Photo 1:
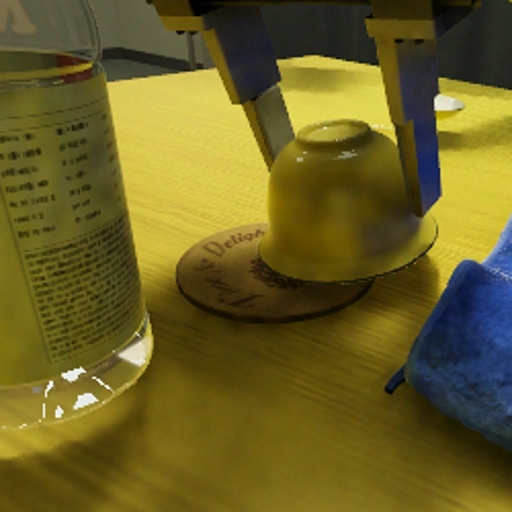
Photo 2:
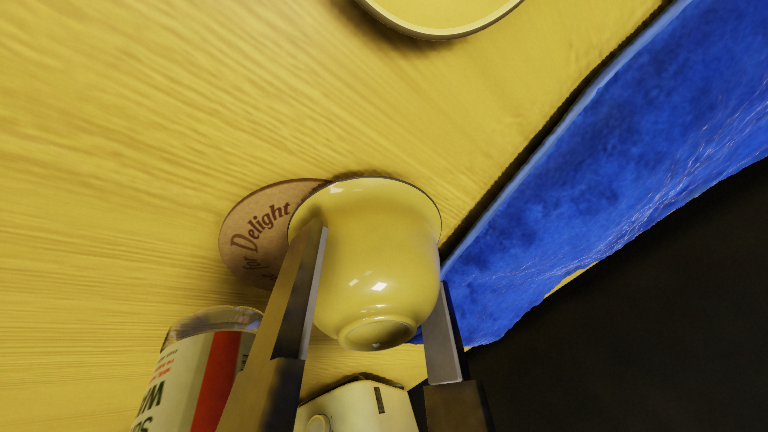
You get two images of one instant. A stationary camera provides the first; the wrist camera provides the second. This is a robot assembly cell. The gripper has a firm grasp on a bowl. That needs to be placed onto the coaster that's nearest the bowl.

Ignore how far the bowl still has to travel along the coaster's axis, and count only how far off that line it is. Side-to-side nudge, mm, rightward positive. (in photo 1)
-34 mm
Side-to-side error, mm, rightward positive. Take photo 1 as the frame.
34 mm
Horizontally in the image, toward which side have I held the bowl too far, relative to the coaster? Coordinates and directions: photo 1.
The right.
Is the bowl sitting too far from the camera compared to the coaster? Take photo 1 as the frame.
Yes
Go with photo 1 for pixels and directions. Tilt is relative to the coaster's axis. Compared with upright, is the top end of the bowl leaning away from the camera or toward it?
toward
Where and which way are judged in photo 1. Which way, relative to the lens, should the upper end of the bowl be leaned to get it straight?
Away from the lens
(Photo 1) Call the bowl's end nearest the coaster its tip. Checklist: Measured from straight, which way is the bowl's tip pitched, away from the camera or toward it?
The tip is pitched 1.7° away from the camera.
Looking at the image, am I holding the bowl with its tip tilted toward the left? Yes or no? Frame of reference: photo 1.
No
